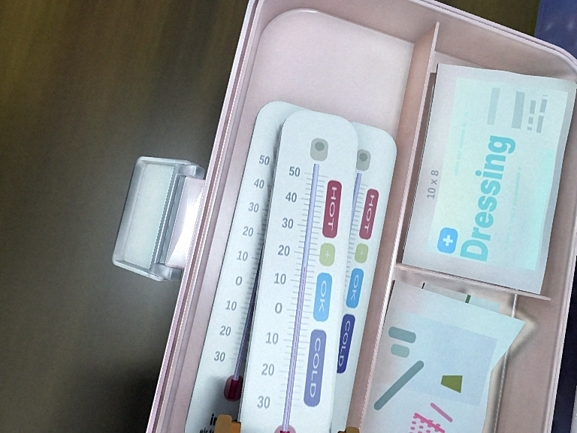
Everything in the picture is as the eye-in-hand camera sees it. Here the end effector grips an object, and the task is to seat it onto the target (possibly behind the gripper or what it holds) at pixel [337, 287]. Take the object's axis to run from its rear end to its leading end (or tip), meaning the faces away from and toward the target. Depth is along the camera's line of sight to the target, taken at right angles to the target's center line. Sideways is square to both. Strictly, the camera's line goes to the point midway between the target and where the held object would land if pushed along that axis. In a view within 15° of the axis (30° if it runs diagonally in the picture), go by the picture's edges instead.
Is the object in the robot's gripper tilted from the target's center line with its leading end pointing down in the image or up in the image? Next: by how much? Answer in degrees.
down, 6 degrees

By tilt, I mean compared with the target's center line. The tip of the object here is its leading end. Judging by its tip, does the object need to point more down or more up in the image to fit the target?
up

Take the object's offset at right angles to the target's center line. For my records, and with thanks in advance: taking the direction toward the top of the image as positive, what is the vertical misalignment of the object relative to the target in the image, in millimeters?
-11.3 mm

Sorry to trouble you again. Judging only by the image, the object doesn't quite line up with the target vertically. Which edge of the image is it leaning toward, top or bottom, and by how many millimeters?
Bottom, 11.3 mm

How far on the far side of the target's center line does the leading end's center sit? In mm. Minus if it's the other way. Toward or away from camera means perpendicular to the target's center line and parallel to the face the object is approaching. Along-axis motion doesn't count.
-17.3

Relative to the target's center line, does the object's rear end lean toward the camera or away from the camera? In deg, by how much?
toward, 7 degrees

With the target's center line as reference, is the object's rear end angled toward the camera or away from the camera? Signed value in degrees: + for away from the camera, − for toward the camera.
-7

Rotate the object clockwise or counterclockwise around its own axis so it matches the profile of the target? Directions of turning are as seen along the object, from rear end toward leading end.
clockwise

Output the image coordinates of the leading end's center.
(297, 297)

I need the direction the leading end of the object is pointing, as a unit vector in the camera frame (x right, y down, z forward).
[-0.14, 0.20, 0.97]

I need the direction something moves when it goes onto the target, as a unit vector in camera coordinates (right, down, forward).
[-0.20, 0.05, 0.98]

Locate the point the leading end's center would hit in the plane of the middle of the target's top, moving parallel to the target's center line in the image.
(289, 291)

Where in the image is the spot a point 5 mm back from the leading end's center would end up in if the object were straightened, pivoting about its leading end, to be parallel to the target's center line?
(300, 299)
